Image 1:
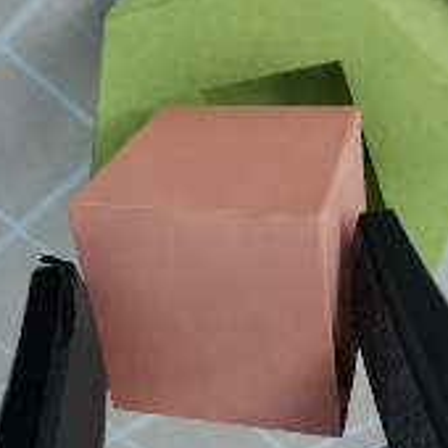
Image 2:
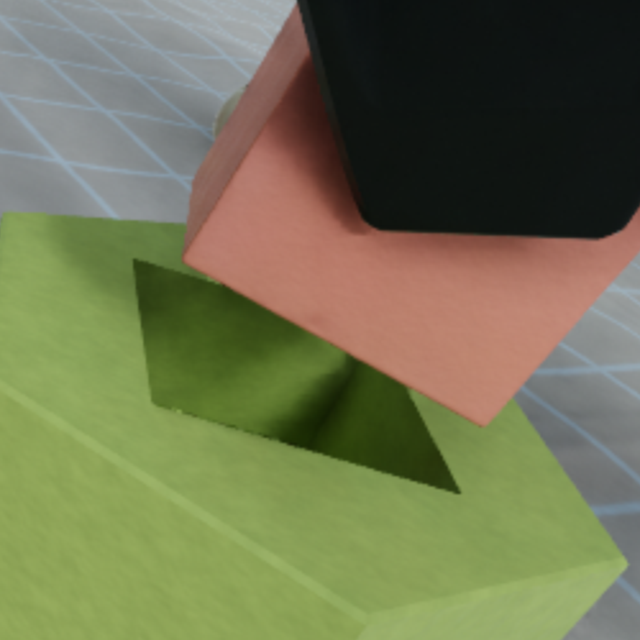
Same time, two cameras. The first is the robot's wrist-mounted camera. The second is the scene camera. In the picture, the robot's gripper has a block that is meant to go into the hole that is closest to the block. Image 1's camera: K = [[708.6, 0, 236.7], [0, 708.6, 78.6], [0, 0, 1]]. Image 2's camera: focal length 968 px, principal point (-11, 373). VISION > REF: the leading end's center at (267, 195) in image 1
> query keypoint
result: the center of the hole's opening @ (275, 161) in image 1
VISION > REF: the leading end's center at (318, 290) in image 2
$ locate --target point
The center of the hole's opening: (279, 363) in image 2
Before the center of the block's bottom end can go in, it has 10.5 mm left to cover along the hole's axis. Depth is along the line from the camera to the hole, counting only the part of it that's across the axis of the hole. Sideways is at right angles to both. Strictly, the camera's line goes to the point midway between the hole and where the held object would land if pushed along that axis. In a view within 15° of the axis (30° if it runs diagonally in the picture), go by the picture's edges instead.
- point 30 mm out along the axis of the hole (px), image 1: (246, 271)
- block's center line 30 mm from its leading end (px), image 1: (215, 301)
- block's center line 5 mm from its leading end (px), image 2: (343, 253)
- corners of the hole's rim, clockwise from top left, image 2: (132, 257), (376, 332), (464, 496), (150, 404)
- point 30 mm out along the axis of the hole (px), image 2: (406, 131)
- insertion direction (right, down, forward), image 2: [-0.28, 0.80, 0.53]
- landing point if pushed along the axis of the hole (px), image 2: (277, 363)
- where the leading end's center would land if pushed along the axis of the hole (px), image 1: (276, 162)
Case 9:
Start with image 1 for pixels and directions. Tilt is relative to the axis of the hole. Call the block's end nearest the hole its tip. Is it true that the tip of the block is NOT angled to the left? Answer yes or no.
yes
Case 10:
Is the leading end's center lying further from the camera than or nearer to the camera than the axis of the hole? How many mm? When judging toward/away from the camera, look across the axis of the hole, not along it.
further, 0.2 mm
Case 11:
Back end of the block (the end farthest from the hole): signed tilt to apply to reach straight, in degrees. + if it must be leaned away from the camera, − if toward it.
6°
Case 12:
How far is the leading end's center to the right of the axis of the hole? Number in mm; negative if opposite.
0.3
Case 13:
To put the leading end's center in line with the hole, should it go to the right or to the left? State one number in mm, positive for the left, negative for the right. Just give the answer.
0.3
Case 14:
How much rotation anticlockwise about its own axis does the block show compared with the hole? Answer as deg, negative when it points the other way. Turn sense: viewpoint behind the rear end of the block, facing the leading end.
-11
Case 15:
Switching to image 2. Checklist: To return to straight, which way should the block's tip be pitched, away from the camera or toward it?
The tip should be pitched 6° away from the camera.
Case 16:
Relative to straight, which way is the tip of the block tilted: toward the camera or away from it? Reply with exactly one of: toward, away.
toward
